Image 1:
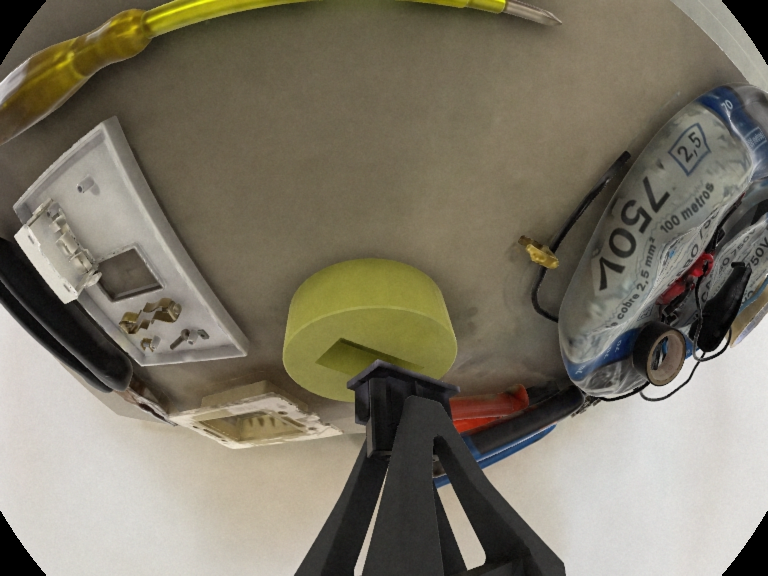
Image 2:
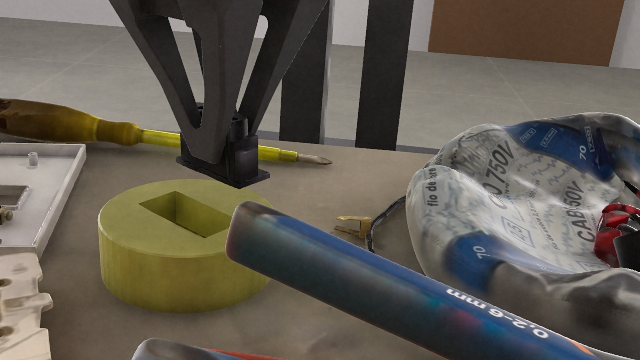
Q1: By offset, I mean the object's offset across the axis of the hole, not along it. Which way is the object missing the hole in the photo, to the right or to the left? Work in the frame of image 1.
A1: It's missing it to the right.
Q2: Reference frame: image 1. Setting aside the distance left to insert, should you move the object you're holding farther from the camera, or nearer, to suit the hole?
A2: Farther
